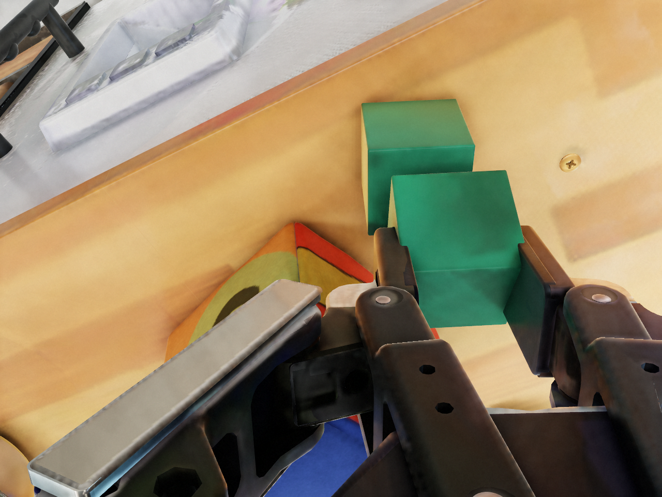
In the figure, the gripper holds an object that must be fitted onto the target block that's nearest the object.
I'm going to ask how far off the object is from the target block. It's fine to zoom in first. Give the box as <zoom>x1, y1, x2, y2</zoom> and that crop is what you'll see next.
<zoom>330, 100, 570, 340</zoom>
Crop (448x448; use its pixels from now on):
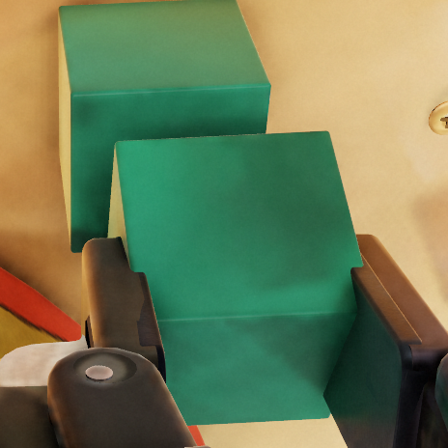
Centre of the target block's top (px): (166, 173)
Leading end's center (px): (210, 199)
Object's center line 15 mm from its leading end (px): (224, 285)
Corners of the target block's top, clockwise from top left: (69, 92), (273, 83), (255, 247), (70, 255)
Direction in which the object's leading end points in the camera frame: [-0.04, -0.83, 0.56]
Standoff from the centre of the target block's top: 9 mm
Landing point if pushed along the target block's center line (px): (200, 164)
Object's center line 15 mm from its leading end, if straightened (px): (228, 261)
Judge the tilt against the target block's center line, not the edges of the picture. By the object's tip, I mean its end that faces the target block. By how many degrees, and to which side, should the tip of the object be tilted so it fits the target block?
4° to the left
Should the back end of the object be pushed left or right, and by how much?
Right, 4°
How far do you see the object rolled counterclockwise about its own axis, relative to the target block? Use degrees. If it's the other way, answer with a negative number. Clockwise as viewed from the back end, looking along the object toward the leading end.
0
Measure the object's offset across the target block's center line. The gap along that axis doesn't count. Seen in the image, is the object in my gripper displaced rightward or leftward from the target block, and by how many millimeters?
Rightward, 5 mm
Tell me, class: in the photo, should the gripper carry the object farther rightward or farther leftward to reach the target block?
It should carry it farther leftward.
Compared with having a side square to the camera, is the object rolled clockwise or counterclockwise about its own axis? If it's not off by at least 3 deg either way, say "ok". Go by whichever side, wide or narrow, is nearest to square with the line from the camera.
Clockwise
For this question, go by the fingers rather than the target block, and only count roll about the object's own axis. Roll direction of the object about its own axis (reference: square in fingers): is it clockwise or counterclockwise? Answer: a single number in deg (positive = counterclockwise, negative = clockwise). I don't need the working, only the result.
0
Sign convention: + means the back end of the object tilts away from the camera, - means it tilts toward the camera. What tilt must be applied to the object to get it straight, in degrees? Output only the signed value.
-18
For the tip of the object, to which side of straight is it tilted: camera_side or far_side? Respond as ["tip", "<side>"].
["tip", "camera_side"]
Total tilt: 18 deg
